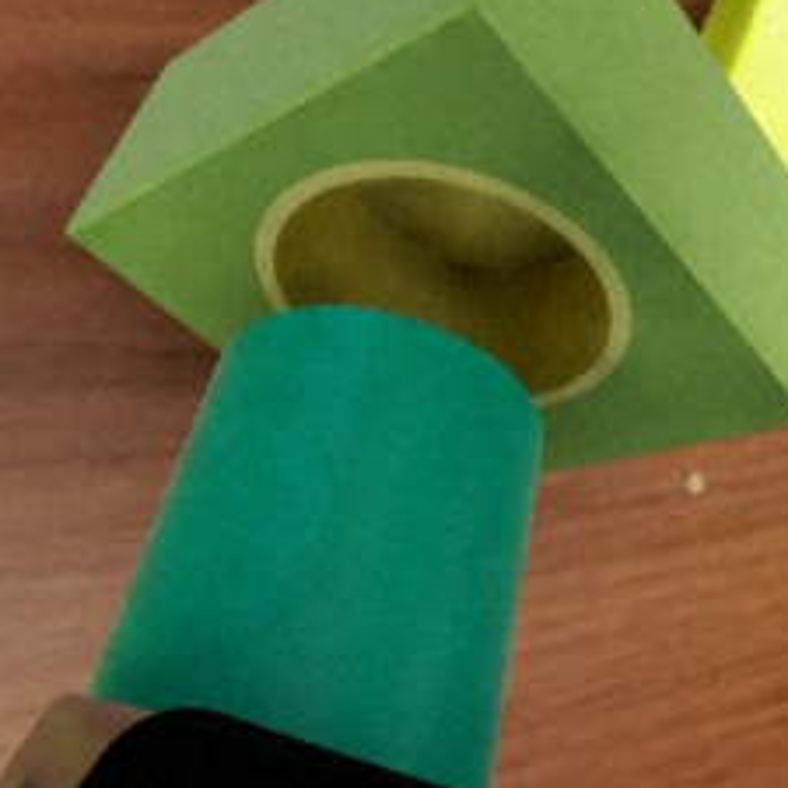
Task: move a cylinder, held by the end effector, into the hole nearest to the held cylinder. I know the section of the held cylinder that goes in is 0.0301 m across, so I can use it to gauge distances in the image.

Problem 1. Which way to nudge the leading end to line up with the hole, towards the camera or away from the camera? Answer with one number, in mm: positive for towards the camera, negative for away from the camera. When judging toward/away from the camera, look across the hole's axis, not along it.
7
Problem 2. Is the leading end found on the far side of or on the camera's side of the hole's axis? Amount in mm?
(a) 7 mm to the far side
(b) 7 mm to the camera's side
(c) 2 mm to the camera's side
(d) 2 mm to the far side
a
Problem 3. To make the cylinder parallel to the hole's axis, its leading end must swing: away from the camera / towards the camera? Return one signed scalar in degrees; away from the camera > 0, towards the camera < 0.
-1.0
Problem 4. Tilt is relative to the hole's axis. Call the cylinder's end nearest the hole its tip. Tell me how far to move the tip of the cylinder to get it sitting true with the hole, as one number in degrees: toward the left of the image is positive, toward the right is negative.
-1.7°
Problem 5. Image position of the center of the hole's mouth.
[439, 303]
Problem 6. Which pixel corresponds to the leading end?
[381, 406]
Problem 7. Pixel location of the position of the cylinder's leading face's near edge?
[409, 311]
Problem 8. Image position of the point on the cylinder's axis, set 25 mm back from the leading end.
[303, 676]
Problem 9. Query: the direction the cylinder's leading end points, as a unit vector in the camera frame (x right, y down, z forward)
[0.18, -0.78, 0.60]
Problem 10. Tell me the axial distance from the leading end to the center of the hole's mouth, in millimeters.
8 mm
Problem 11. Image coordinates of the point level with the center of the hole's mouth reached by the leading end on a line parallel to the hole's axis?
[403, 338]
